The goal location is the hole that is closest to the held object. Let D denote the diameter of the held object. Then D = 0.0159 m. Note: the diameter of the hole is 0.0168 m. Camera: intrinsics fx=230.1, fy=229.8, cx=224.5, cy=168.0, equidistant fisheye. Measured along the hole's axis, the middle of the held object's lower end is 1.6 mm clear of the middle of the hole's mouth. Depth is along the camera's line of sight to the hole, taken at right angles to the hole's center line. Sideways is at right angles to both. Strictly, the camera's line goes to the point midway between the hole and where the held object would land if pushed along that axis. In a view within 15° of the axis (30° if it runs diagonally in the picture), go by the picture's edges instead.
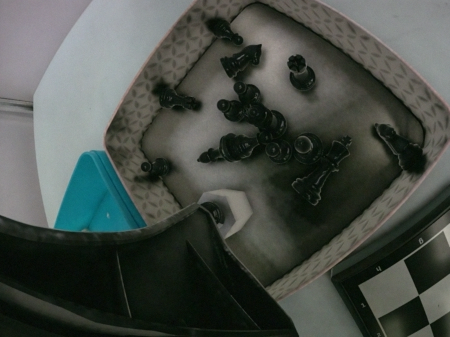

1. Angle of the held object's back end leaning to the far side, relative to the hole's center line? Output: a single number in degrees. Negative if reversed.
0
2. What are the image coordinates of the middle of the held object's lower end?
(210, 213)
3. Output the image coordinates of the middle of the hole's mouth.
(212, 216)
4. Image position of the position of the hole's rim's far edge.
(202, 220)
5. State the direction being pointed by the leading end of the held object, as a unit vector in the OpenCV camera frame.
[0.42, -0.08, 0.90]
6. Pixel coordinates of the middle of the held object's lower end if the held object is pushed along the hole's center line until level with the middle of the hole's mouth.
(211, 213)
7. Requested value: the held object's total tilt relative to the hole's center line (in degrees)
5
